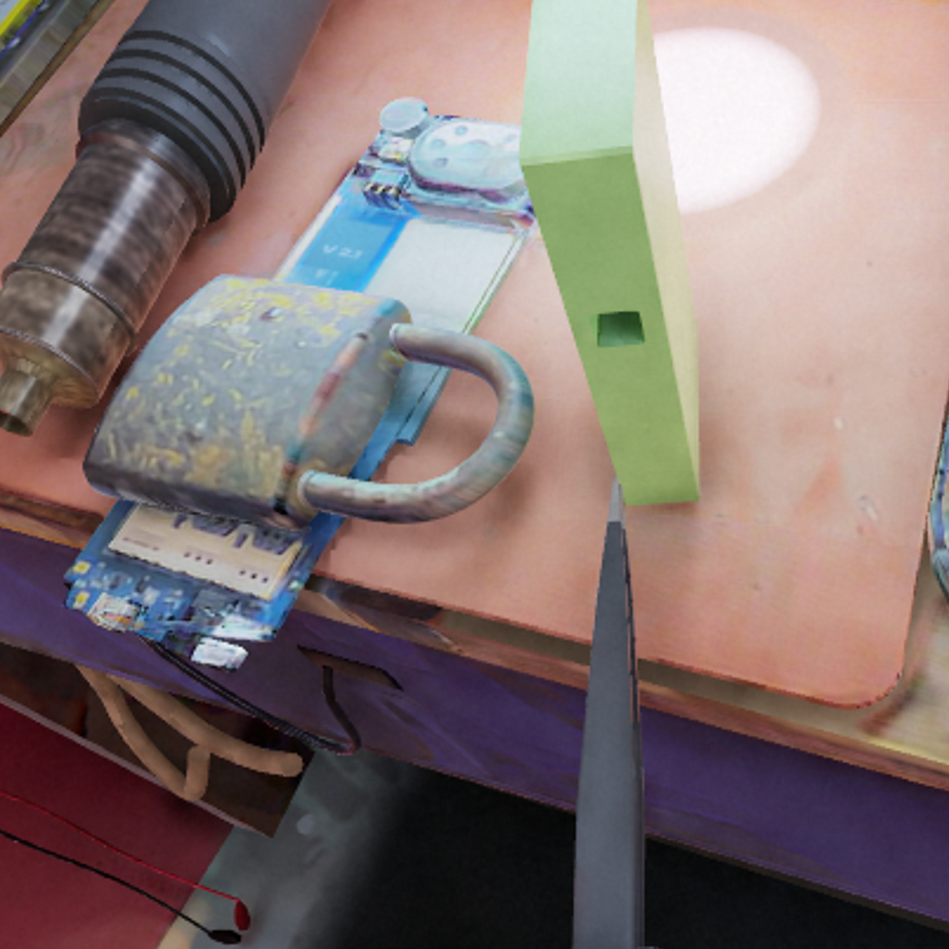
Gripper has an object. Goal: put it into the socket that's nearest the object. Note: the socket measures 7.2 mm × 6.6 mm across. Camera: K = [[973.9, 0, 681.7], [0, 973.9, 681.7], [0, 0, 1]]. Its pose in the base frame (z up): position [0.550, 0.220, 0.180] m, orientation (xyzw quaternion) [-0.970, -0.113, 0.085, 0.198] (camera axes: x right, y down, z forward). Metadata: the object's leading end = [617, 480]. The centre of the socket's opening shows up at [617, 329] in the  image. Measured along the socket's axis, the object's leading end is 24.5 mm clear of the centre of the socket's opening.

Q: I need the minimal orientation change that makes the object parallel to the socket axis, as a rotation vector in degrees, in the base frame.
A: [-5, -1, 1]

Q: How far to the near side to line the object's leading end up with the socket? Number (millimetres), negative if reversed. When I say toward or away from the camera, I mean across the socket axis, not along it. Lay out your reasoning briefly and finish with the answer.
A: Leading end at [617, 480], socket at [617, 329]
Gap along the axis ≈ 24.5 mm
Pushed straight in, it lands at [621, 341]
Its miss has a component of 11.3 px to the far side
Scale that way ≈ 5.06 px/mm
Offset = 11.3 / 5.06 = 2.2 mm
Answer: 2.2

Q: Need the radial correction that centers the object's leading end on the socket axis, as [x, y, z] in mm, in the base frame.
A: [-0.2, 0.0, 2.3]

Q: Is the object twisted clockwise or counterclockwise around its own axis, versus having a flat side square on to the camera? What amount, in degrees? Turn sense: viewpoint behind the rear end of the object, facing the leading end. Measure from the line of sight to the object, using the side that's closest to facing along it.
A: counterclockwise, 18°

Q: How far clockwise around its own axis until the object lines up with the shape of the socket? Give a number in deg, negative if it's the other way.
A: 6

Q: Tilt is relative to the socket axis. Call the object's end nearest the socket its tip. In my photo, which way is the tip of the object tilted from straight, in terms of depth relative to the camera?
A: Toward the camera

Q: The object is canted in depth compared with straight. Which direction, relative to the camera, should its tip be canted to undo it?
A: Away from the camera
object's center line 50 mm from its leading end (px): [609, 851]
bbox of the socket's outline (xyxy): [588, 309, 646, 348]
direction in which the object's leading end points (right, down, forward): [0.00, -0.95, 0.33]
